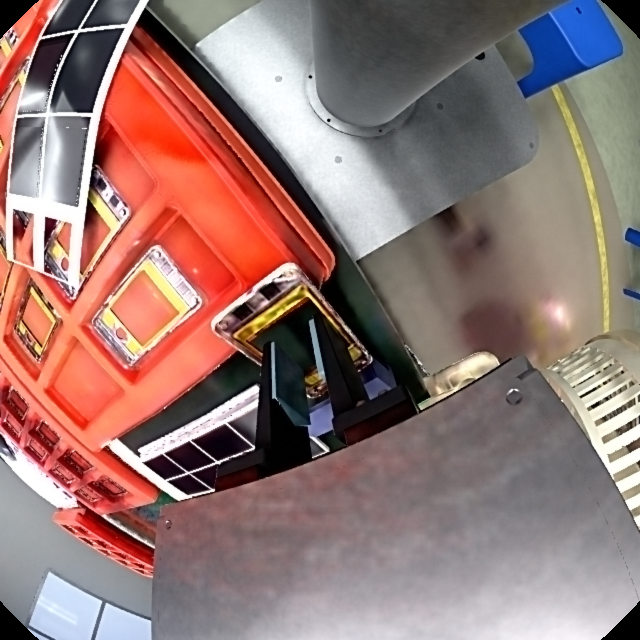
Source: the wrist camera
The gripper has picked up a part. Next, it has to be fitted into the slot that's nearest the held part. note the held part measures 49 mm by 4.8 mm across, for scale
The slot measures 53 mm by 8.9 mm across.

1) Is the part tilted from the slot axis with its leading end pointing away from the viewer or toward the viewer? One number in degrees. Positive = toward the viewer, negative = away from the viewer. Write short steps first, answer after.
Leading end at [342, 378]
50 mm back along its center line: [302, 343]
If it were straight, that would be at [295, 348]
The difference has a component of 2.9 px toward the viewer
At about 1.3 px/mm, that's 2.9 / 1.3 = 2.2 mm
Its tail end leans asin(2.2 / 50) = 3° that way, so its leading end points away from the viewer
So: -3
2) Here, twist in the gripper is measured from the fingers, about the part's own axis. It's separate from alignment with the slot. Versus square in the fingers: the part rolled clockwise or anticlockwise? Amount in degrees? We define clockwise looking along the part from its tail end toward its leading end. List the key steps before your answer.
Across its leading end, its midline runs from [314, 396] to [371, 359]
Square in the fingers, that would run from [313, 393] to [372, 362]
So it's rolled about 6° anticlockwise
So: anticlockwise, 6 degrees
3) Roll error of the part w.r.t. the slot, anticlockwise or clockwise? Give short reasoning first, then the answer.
Across its leading end, its midline runs from [314, 396] to [371, 359]
Matched to the slot, that would run from [313, 393] to [372, 362]
So it's rolled about 7° anticlockwise
So: anticlockwise
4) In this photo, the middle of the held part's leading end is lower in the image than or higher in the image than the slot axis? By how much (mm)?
higher, 15.9 mm
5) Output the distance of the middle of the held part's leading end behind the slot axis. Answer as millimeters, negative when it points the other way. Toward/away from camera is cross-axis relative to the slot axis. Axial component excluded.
-14.3
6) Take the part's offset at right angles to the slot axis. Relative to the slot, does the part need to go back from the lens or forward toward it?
Back from the lens, 14.3 mm.
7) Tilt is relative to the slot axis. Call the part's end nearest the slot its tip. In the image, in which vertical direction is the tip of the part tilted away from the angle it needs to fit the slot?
Down
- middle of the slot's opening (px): [323, 394]
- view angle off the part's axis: 34 degrees
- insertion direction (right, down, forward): [0.55, 0.47, 0.69]
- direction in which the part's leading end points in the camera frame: [0.48, 0.52, 0.70]
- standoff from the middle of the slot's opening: 10.0 mm
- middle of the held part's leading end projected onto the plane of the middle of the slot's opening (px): [349, 383]
